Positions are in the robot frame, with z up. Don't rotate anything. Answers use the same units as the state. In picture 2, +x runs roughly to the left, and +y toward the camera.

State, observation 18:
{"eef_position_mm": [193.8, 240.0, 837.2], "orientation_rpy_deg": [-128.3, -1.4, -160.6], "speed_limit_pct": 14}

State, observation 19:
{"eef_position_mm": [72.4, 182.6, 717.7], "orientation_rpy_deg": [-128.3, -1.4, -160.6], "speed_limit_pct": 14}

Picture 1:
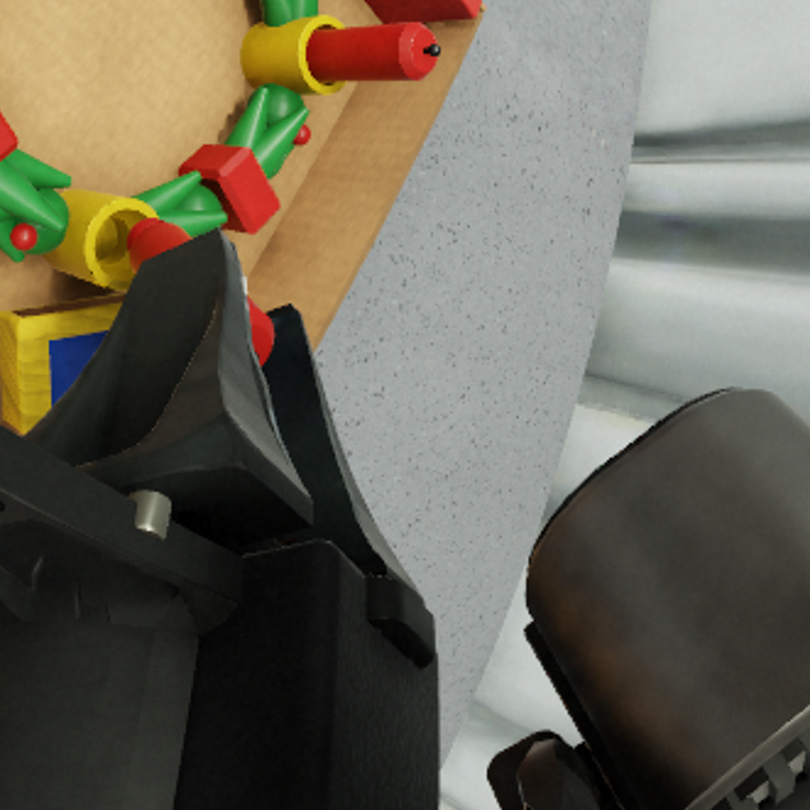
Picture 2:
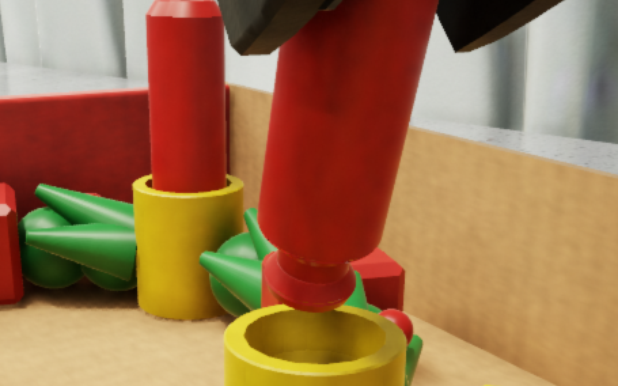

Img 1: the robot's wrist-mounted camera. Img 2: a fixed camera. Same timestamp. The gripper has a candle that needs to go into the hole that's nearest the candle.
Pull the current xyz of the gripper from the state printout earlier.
[72.4, 182.6, 717.7]
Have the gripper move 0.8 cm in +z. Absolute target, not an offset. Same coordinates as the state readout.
[72.4, 182.6, 725.7]
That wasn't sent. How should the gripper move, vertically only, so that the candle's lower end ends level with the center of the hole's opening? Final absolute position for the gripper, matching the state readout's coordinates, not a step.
[72.4, 182.6, 712.4]
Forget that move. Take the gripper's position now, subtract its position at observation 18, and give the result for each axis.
[-121.4, -57.4, -119.5]
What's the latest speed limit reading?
14%
